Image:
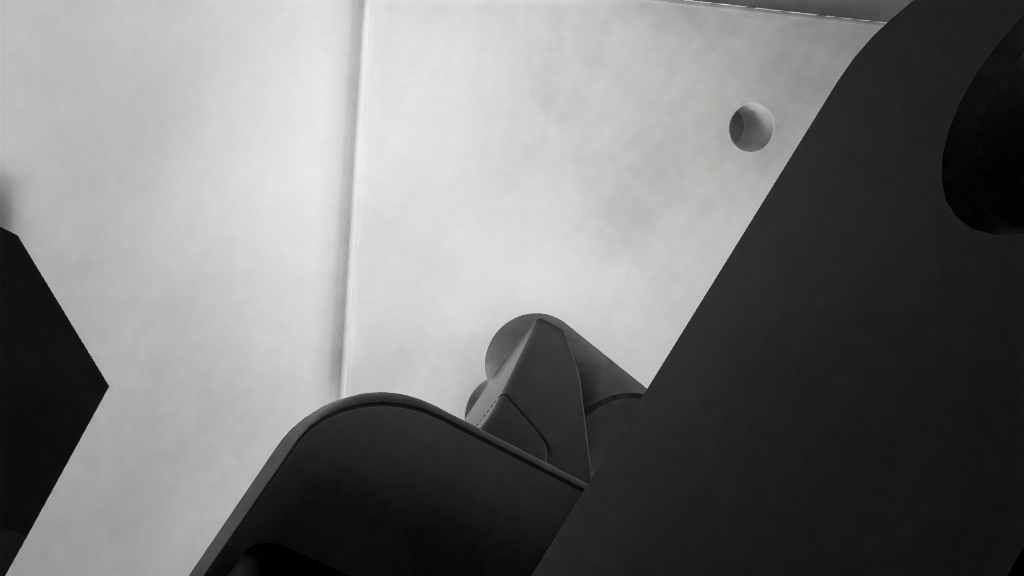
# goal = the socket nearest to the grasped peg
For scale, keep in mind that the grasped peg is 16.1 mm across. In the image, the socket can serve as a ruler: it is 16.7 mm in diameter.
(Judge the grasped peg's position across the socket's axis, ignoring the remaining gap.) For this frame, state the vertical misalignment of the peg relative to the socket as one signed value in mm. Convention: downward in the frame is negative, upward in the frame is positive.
+18.0 mm
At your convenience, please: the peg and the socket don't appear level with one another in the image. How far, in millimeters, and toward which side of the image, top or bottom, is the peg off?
Toward the top, 18.0 mm
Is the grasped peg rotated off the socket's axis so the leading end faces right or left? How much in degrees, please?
0°
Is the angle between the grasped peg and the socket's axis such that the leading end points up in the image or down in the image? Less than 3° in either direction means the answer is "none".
none
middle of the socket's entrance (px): (508, 415)
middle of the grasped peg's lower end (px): (533, 361)
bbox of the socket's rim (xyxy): [465, 372, 551, 457]
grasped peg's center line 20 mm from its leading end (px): (564, 394)
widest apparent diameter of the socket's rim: 87 px
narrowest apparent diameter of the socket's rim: 81 px
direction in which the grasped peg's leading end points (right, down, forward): [-0.21, -0.17, 0.96]
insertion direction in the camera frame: [-0.21, -0.15, 0.97]
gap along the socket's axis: 33.0 mm
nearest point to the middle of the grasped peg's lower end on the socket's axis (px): (549, 468)
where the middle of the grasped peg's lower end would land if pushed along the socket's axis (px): (494, 323)
